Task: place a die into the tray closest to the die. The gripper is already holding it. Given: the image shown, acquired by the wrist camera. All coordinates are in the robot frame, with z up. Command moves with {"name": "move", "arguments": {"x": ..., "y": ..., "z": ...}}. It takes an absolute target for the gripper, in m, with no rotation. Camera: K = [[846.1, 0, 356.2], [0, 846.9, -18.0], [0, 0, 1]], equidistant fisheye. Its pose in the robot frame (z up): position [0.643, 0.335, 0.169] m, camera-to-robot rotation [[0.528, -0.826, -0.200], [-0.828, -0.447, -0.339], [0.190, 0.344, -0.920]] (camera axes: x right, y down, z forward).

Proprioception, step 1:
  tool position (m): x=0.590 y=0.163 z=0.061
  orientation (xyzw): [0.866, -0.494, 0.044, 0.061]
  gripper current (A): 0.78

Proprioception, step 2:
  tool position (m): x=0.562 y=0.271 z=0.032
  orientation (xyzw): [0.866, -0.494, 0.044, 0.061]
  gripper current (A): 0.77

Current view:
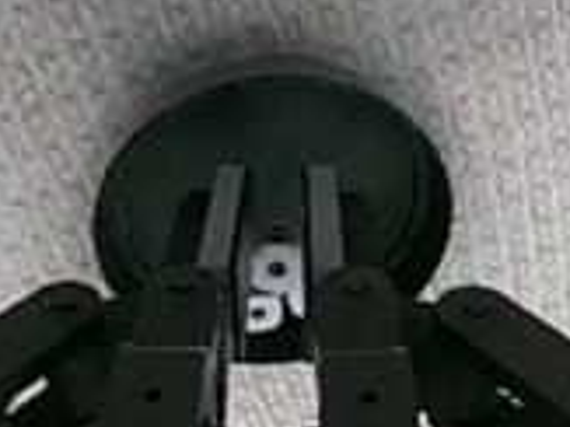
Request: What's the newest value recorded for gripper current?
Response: 0.77 A
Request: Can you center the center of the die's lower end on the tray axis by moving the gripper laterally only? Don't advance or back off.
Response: {"name": "move", "arguments": {"x": 0.562, "y": 0.271, "z": 0.032}}
